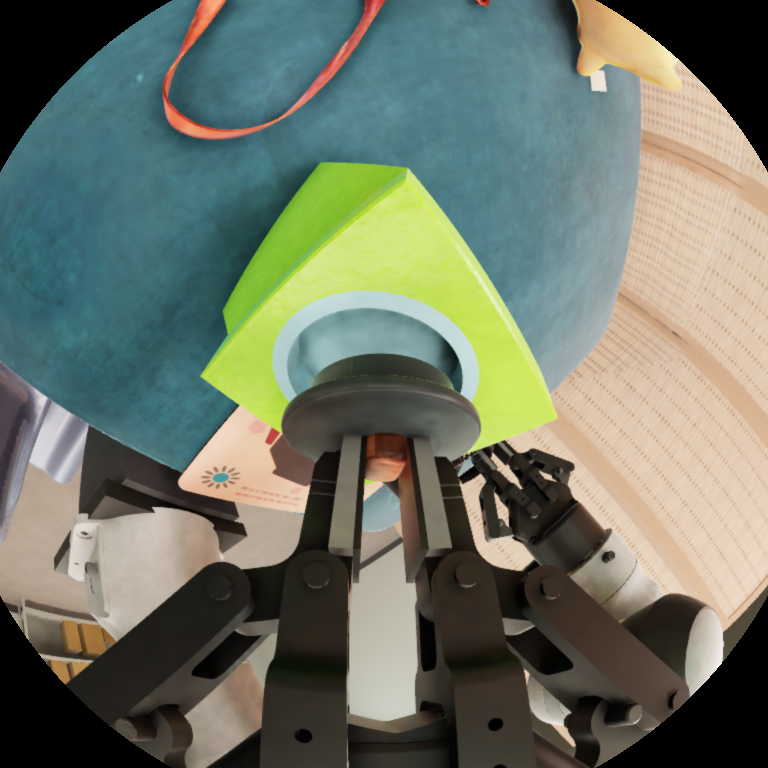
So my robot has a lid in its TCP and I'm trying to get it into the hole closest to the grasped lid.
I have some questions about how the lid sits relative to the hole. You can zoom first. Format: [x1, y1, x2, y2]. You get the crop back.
[230, 190, 570, 530]
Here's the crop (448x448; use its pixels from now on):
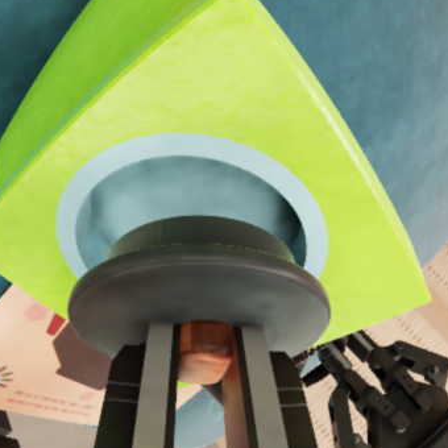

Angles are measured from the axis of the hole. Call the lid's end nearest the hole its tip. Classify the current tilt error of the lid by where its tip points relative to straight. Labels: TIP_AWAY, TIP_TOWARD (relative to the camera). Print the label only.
TIP_TOWARD

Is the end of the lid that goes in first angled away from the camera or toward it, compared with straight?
toward

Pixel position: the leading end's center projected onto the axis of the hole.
(185, 276)

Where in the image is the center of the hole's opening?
(188, 256)

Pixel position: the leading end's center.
(199, 277)

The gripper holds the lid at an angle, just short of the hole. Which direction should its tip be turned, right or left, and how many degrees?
Right, 5 degrees

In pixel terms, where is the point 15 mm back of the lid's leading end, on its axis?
(198, 330)

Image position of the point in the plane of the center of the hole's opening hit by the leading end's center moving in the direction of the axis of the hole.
(201, 257)

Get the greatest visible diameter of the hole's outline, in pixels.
232 px

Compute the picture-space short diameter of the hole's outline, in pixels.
165 px

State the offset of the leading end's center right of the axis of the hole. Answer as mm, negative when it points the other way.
+3.6

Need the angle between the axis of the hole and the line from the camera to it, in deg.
46°

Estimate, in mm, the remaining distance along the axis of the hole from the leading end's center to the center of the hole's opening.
7.0 mm
